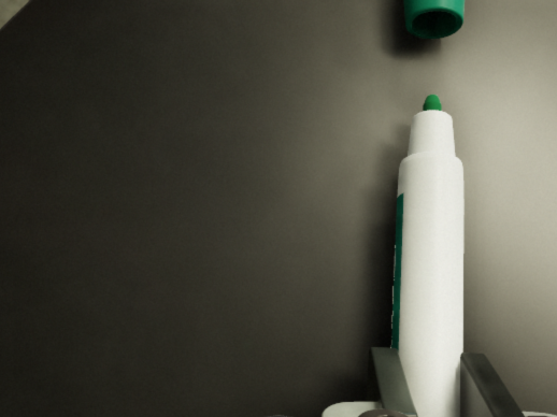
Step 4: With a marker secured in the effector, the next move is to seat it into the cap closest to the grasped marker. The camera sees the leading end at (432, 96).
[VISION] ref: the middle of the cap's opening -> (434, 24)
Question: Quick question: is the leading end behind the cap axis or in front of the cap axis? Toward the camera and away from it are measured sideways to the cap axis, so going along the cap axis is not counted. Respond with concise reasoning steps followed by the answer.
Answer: Leading end at (432, 96), cap at (434, 24)
Gap along the axis ≈ 23.9 mm
Pushed straight in, it lands at (434, 21)
Its miss has a component of 3.0 px toward the viewer
Scale that way ≈ 1.99 px/mm
Offset = 3.0 / 1.99 = 1.5 mm
So: in front

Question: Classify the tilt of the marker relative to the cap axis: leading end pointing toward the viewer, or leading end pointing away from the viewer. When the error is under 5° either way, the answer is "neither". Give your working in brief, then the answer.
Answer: Leading end at (432, 96)
50 mm back along its center line: (428, 267)
If it were straight, that would be at (427, 268)
The difference has a component of 1.6 px toward the viewer
At about 0.88 px/mm, that's 1.6 / 0.88 = 1.8 mm
Its back end leans asin(1.8 / 50) = 2° that way, so its leading end points away from the viewer
So: neither

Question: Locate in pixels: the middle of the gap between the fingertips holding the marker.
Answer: (423, 387)

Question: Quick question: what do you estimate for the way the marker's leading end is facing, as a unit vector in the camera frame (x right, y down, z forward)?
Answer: [0.06, -0.96, 0.27]

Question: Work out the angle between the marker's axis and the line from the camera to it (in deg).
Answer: 60°

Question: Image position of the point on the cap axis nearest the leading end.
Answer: (431, 99)
